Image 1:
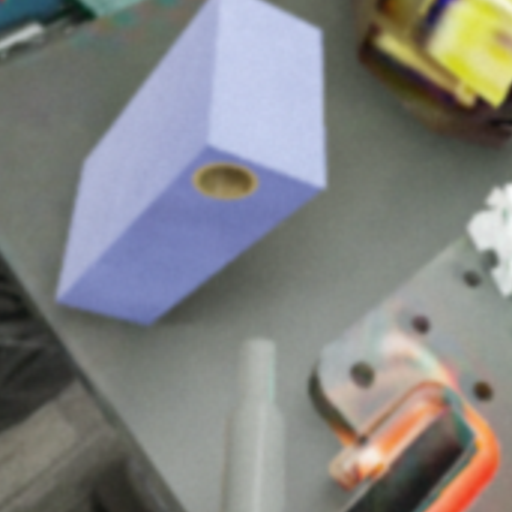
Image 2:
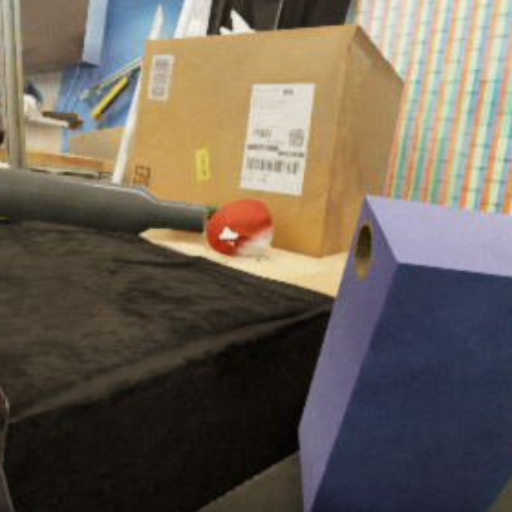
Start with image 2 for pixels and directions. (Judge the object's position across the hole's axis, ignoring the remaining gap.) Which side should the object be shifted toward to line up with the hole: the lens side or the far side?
the far side
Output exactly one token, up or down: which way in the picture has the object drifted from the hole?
up
